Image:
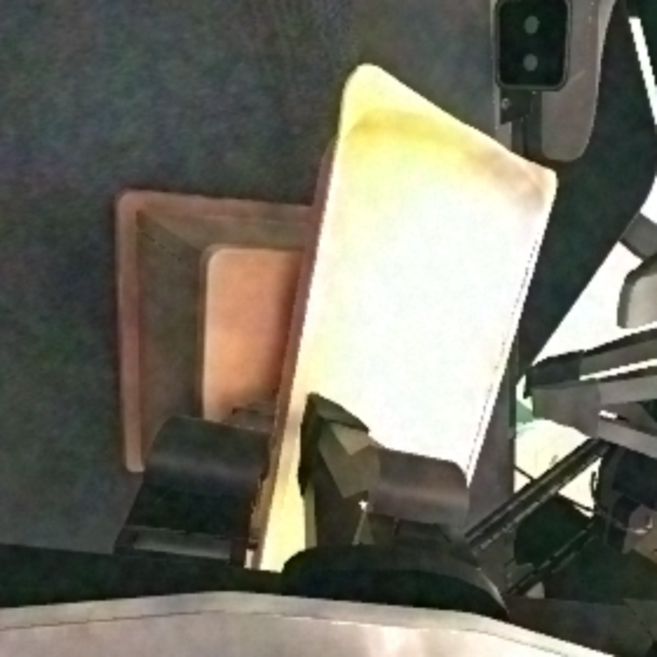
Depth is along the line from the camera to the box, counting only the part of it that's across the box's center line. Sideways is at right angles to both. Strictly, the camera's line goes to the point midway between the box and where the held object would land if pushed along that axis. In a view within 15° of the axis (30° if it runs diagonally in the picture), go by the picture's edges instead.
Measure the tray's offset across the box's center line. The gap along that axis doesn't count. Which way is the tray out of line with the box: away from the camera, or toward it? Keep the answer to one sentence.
It is out of line toward the camera.
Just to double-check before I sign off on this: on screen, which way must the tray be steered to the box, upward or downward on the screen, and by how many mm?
Downward, 16 mm
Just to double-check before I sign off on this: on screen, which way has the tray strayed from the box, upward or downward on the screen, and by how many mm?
Upward, 16 mm
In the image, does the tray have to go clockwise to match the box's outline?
No.
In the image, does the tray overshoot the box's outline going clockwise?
Yes.
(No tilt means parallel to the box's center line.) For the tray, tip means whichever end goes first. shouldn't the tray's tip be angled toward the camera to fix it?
no
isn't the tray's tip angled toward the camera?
yes
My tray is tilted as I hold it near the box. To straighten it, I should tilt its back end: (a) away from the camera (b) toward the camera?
b
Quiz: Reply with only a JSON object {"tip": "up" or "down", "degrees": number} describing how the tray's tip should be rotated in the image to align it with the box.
{"tip": "up", "degrees": 10}
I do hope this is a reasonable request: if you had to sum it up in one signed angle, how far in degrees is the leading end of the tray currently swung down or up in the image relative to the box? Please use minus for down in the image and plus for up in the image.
-10°
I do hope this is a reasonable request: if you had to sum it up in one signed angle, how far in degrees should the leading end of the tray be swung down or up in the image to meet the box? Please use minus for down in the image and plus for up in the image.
+10°
